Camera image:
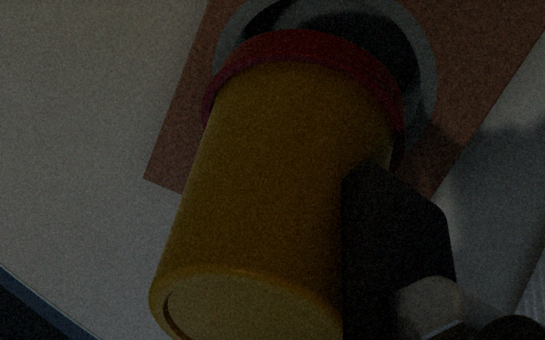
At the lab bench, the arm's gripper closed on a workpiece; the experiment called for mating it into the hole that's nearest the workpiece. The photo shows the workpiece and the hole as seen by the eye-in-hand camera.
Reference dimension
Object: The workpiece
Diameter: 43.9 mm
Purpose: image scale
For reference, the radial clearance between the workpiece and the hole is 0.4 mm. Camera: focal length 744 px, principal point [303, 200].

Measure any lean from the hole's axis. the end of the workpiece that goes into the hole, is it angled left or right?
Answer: right
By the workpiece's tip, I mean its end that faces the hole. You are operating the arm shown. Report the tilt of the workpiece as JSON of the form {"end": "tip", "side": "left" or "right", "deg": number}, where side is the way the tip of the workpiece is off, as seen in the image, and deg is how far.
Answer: {"end": "tip", "side": "right", "deg": 2}
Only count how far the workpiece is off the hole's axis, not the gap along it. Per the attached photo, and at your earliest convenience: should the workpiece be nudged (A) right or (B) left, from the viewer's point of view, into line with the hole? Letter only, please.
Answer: A
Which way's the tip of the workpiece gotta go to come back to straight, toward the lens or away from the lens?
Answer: Away
